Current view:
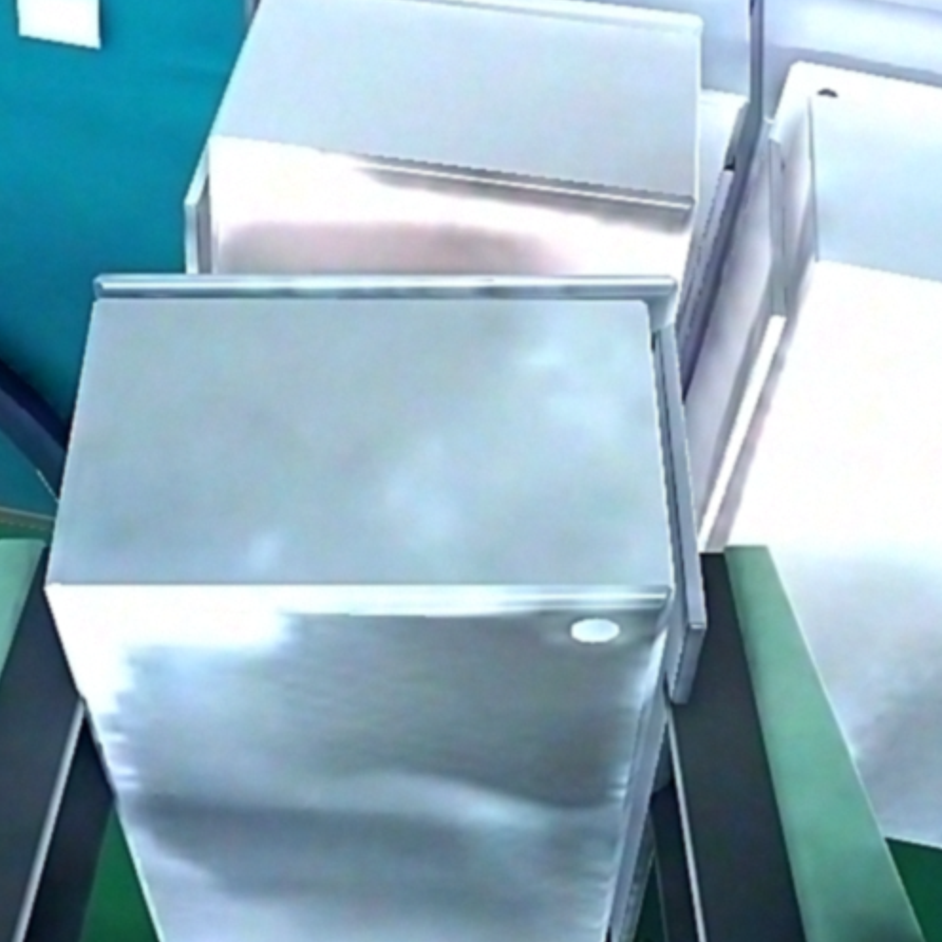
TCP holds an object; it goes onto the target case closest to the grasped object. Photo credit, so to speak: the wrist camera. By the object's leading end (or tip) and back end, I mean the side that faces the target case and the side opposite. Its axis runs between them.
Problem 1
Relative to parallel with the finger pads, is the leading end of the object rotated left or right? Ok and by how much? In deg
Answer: 0°
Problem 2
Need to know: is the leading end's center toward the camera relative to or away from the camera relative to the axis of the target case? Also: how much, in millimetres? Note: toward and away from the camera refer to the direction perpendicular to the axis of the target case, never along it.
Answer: toward, 2.5 mm
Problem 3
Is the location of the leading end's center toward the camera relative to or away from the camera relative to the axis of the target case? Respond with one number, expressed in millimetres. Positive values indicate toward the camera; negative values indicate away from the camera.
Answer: 2.5
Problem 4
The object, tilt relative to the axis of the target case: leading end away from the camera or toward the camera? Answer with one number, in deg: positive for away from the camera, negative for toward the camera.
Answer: -8
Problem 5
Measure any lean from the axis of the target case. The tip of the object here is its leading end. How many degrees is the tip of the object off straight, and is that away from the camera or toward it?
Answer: 8°, toward the camera
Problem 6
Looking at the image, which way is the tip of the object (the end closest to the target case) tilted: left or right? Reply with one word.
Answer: left
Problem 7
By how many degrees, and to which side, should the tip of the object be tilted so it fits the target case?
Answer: 9° to the right
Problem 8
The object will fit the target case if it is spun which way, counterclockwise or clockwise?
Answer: clockwise
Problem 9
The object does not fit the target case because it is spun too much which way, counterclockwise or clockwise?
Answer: counterclockwise
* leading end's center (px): (395, 562)
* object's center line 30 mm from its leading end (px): (389, 832)
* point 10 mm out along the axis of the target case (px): (394, 561)
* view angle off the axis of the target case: 51°
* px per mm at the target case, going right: 8.4
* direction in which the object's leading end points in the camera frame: [0.00, -0.72, 0.70]
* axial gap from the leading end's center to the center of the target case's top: 12.0 mm
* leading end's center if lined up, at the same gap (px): (391, 575)
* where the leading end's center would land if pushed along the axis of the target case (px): (412, 479)
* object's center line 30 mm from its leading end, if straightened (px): (346, 807)
